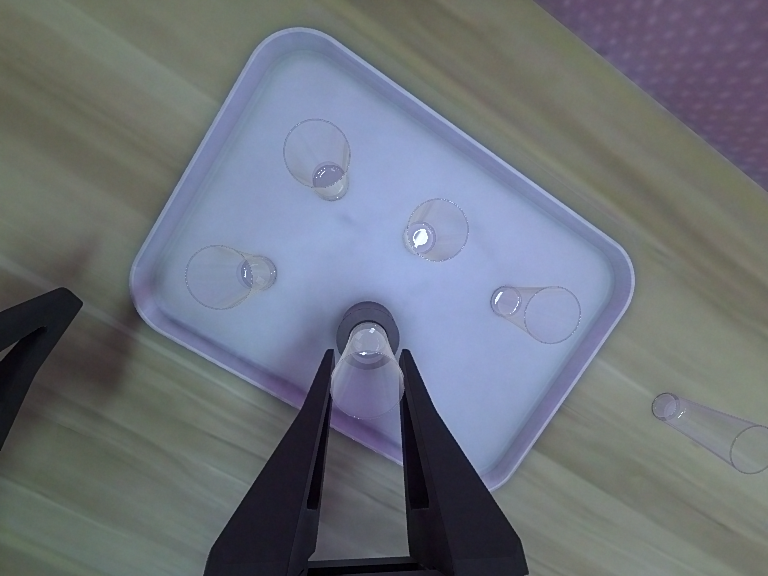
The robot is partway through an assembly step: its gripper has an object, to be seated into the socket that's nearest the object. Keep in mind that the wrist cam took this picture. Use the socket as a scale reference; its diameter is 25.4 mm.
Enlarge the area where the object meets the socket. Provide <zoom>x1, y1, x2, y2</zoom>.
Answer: <zoom>290, 290, 420, 420</zoom>
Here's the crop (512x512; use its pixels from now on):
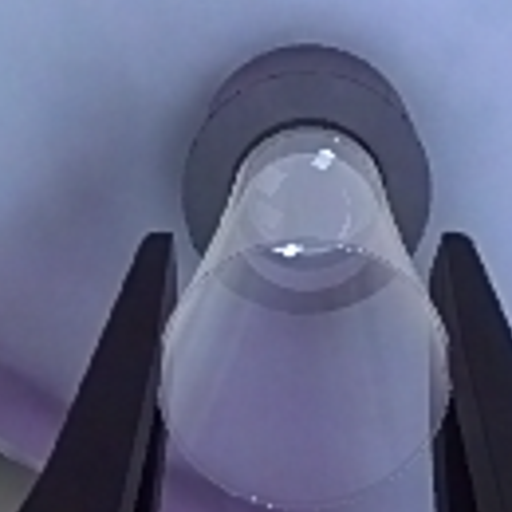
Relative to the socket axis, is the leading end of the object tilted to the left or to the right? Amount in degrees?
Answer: 1 degree right
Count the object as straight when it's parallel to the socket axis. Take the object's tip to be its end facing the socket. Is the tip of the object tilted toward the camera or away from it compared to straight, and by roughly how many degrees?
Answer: Toward the camera, 5°
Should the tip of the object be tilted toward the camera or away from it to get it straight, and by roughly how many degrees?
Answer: Away from the camera, 5°
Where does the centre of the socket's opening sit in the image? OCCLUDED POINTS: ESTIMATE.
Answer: [307, 194]
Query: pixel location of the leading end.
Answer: [308, 194]
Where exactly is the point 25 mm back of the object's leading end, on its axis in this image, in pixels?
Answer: [306, 262]
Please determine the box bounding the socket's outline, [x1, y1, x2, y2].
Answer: [228, 117, 385, 270]
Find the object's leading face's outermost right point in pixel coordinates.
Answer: [382, 193]
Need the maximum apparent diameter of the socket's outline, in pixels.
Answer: 157
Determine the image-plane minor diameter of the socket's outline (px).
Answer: 151
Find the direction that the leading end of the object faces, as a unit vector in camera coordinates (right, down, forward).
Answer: [-0.04, -0.19, 0.98]
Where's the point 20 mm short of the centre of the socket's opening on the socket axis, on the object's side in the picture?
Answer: [308, 234]
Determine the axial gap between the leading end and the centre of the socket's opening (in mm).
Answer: 1.4
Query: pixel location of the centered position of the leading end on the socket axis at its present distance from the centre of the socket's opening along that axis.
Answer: [307, 197]
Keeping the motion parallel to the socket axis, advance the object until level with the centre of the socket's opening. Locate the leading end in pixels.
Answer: [308, 192]
